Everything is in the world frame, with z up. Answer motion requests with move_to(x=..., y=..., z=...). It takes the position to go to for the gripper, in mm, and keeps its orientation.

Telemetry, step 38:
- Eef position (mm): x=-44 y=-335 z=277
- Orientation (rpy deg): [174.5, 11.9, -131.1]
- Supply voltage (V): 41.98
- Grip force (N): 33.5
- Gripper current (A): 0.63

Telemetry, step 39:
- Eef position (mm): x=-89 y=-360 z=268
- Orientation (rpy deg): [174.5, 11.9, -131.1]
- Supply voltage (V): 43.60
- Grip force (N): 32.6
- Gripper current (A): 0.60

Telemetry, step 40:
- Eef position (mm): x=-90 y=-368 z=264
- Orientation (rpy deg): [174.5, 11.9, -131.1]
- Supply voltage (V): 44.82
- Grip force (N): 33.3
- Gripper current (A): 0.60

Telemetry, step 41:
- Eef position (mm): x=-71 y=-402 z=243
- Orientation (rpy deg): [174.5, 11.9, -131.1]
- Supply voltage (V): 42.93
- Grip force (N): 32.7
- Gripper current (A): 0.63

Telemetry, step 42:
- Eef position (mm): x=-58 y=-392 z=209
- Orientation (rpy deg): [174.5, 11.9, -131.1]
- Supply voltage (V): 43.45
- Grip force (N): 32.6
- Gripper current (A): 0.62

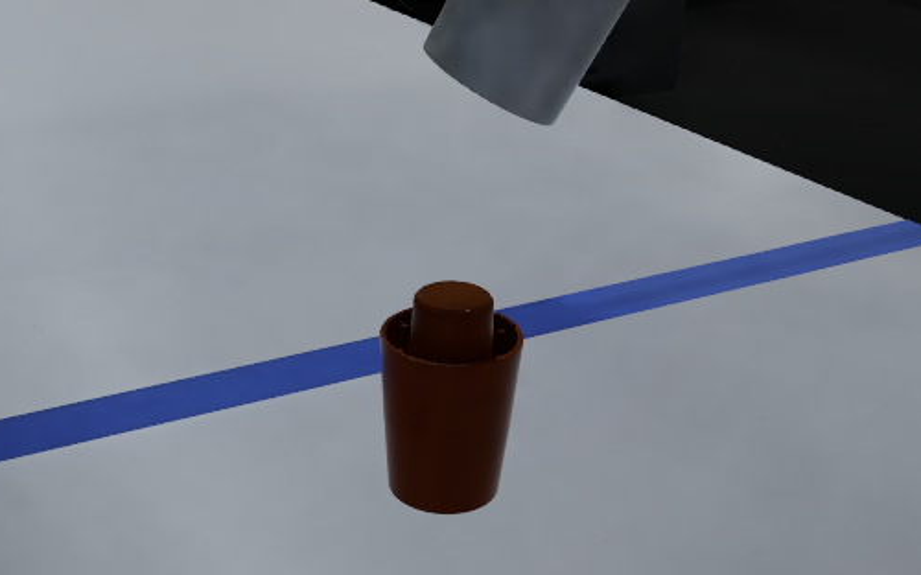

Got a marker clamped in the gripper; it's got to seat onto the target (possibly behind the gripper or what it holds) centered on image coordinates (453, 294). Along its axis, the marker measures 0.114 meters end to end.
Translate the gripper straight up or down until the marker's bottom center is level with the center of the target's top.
move_to(x=-58, y=-392, z=184)

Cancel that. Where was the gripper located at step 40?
x=-90 y=-368 z=264

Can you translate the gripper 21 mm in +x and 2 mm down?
move_to(x=-37, y=-392, z=207)
